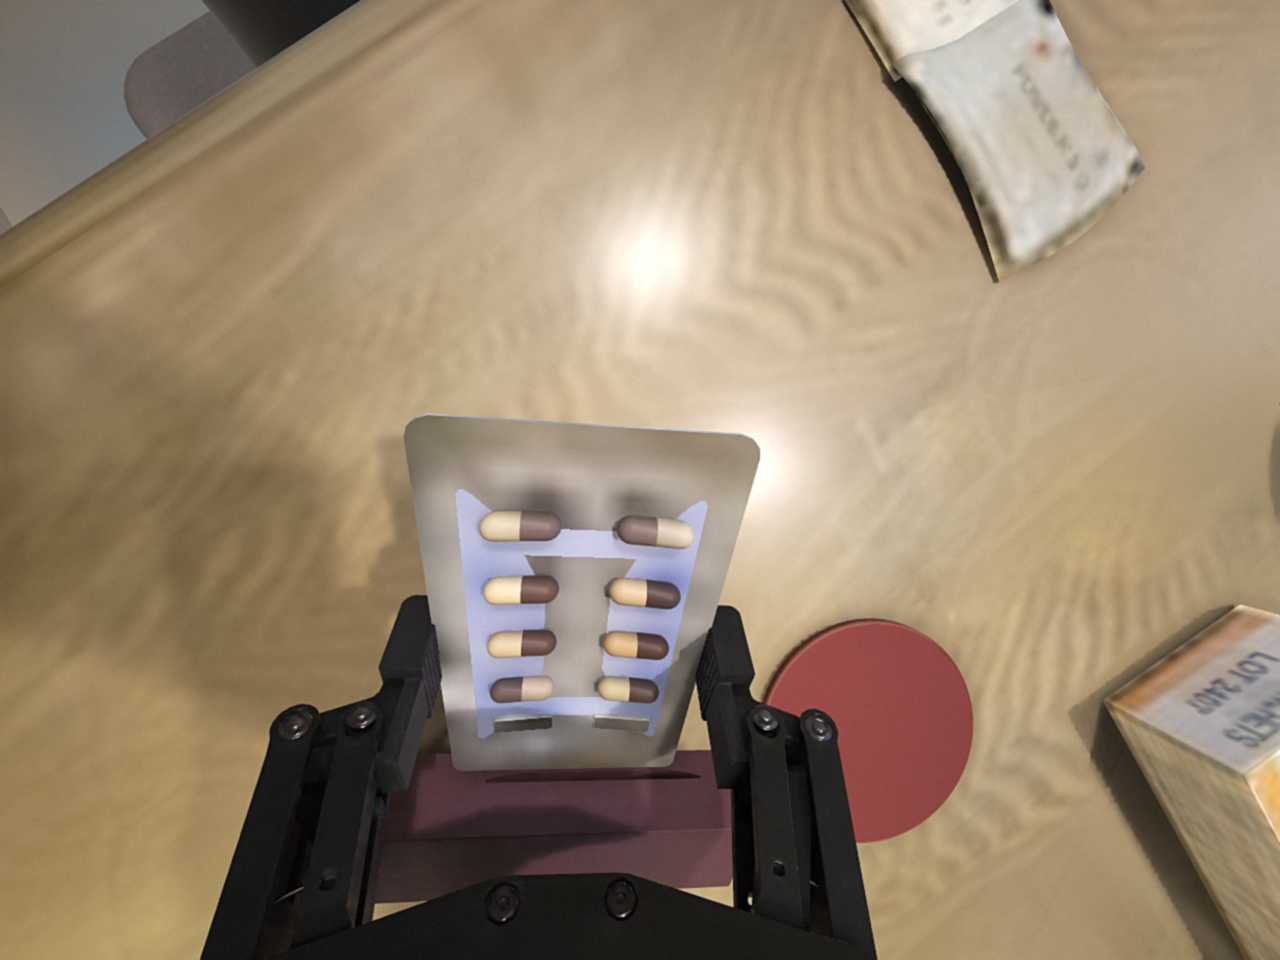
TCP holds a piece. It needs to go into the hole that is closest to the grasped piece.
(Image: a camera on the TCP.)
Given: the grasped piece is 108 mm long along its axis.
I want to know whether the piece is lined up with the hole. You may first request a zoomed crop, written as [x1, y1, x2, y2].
[290, 240, 970, 920]
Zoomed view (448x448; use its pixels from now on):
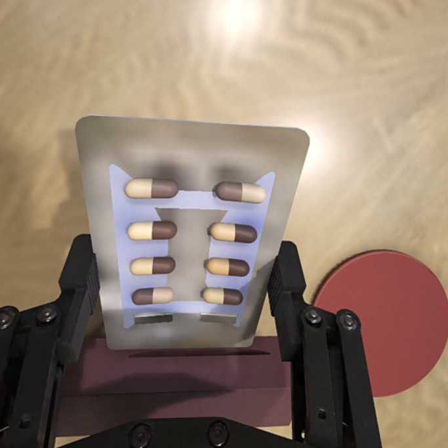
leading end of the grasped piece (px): [181, 348]
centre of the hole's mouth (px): [201, 353]
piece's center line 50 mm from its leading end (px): [187, 272]
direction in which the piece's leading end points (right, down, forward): [-0.12, 0.82, 0.56]
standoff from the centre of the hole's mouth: 3.1 mm
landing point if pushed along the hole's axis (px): [181, 352]

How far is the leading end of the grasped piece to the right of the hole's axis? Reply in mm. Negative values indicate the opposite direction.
-8.6

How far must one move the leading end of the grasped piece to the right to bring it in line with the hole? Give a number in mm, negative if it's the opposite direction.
8.6

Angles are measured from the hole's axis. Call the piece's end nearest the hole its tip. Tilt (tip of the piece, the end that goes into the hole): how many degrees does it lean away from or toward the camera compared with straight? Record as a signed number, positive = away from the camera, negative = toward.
3°

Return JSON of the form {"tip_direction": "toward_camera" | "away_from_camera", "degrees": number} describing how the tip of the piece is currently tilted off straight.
{"tip_direction": "away_from_camera", "degrees": 3}
